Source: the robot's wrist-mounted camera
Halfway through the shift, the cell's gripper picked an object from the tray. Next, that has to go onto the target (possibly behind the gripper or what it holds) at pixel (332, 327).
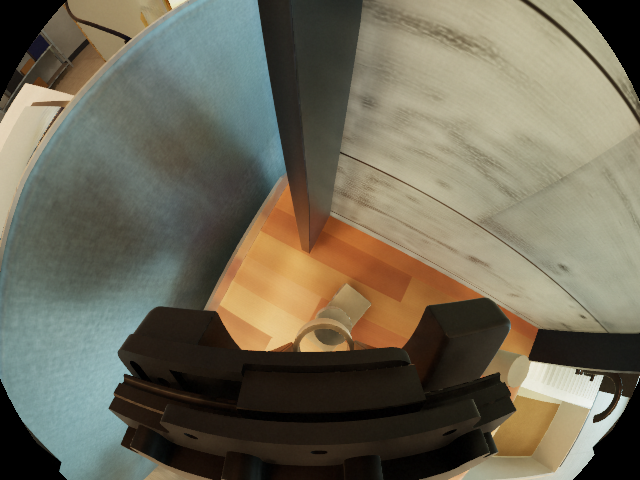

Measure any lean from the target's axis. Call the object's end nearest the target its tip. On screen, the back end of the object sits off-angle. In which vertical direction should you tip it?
Up
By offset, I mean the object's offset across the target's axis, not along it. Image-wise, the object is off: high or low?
Low
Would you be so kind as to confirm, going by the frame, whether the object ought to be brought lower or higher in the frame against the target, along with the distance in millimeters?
Higher, 11 mm
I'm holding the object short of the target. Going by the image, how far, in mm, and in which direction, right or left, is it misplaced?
7 mm, left
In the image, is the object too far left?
Yes
